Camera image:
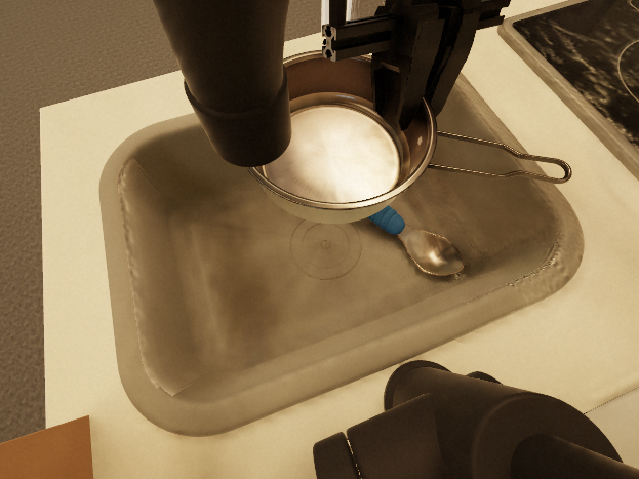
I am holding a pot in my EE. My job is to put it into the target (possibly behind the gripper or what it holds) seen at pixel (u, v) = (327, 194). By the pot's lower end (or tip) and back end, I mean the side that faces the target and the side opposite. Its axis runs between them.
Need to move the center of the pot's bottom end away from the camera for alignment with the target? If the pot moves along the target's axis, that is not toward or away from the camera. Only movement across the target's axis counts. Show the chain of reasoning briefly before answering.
Lower end at [330, 158], target at [327, 194]
Gap along the axis ≈ 1.3 mm
Pushed straight in, it lands at [330, 159]
Its miss has a component of 35.3 px away from the camera
Scale that way ≈ 1.48 px/mm
Offset = 35.3 / 1.48 = 23.9 mm
Answer: No
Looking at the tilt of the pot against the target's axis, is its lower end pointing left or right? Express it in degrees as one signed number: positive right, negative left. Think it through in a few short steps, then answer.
Lower end at [330, 158]
30 mm back along its center line: [335, 116]
If it were straight, that would be at [333, 116]
The difference has a component of 1.4 px right
At about 2.1 px/mm, that's 1.4 / 2.1 = 0.7 mm
Its back end leans asin(0.7 / 30) = 1° that way, so its lower end points left
Answer: -1
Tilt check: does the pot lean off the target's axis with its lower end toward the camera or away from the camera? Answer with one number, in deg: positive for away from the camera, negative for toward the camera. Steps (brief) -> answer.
If it were straight, the pot would be seen about 39° from end-on
It's seen about 39° from end-on
Its back end leans 39 - 39 = 0°
Answer: 0
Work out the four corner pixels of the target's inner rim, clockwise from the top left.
[107, 146], [430, 50], [594, 253], [149, 444]
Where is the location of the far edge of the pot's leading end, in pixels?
[334, 103]
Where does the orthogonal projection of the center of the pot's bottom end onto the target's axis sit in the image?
[327, 193]
